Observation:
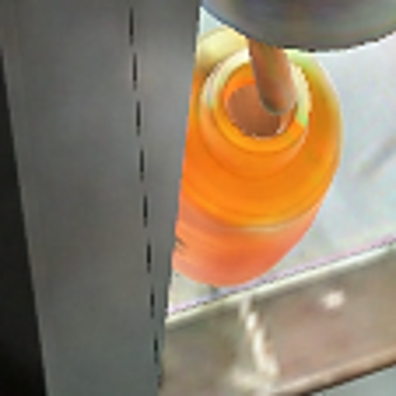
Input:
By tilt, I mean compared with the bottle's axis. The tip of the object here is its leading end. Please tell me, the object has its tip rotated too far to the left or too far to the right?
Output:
Too far to the right.
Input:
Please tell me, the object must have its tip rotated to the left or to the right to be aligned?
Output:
To the left.
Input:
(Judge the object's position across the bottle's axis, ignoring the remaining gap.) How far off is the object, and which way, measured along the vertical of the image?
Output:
6.8 mm toward the bottom
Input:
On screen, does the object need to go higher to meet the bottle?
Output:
Yes
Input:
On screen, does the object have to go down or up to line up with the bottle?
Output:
Up
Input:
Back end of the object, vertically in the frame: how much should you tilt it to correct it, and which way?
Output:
2°, down
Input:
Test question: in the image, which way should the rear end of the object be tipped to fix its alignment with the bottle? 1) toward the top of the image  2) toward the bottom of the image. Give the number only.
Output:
2
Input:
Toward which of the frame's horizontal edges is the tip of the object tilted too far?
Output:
Toward the bottom edge
